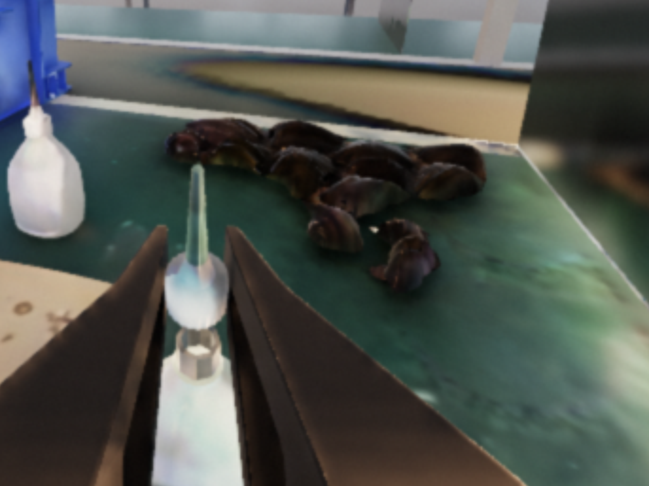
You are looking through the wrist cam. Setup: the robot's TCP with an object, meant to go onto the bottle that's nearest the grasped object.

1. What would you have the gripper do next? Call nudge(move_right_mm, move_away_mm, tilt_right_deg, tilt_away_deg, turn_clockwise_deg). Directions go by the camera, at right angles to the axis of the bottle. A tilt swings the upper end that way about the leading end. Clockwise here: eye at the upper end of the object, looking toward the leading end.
nudge(0.6, 1.7, 0, 15, 0)
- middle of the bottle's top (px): (198, 339)
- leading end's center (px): (196, 298)
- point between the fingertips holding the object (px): (196, 244)
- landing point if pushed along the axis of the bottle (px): (195, 345)
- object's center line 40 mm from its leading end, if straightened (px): (198, 160)
